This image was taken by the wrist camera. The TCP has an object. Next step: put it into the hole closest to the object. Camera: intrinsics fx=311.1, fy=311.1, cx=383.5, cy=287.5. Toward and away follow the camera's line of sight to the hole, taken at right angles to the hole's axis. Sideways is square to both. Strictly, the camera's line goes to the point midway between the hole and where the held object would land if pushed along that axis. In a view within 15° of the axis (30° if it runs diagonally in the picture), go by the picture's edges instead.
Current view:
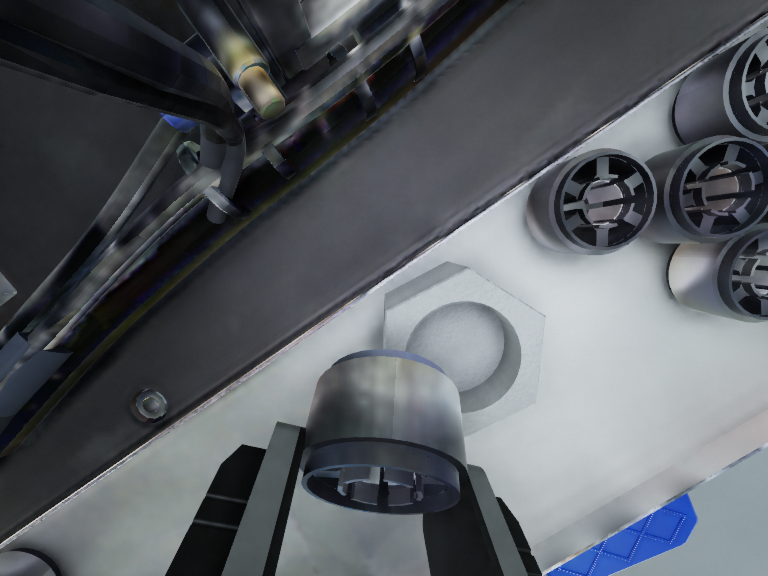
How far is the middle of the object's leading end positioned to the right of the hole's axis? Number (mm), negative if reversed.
-23
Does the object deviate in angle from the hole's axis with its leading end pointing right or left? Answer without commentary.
right
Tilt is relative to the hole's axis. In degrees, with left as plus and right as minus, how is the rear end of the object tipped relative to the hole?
+15°
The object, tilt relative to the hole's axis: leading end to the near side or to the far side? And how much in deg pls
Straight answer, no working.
near side, 31°
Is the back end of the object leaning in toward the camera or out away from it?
away
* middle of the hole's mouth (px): (462, 358)
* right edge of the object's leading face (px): (449, 380)
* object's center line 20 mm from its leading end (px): (381, 471)
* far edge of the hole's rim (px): (480, 409)
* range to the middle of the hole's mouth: 10.6 cm
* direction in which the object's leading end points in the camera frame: [0.08, -0.67, 0.74]
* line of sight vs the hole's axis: 25°
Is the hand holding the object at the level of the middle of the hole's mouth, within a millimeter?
no
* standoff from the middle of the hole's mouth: 19 mm
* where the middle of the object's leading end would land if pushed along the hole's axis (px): (386, 359)
